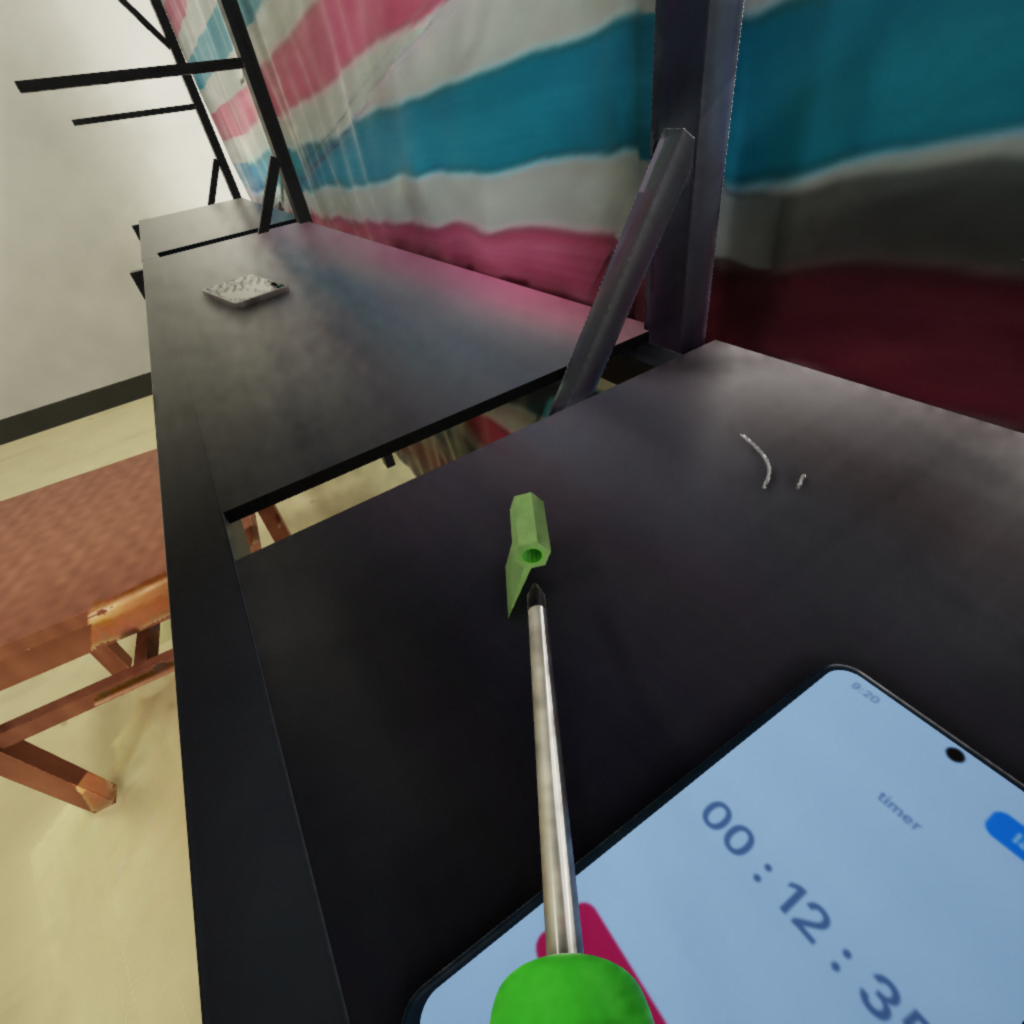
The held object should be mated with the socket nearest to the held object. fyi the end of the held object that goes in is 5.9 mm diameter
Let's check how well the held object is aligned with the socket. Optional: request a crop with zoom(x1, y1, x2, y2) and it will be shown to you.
zoom(460, 500, 620, 660)
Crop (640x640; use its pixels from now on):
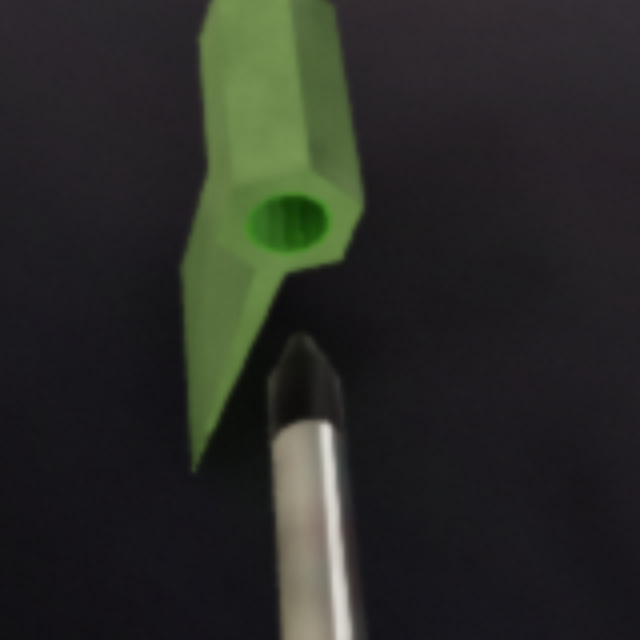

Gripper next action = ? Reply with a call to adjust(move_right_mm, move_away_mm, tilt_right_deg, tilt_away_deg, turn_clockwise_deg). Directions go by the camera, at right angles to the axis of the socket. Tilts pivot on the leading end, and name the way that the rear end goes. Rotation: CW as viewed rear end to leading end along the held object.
adjust(0.2, 5.6, 1, 15, 0)
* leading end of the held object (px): (300,340)
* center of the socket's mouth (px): (288,223)
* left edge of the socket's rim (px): (249,228)
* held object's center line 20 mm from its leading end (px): (311,482)
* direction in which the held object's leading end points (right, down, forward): [0.00, -0.41, 0.91]
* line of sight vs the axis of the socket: 45°
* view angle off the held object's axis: 32°
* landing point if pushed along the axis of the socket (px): (282,180)
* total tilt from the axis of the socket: 15°
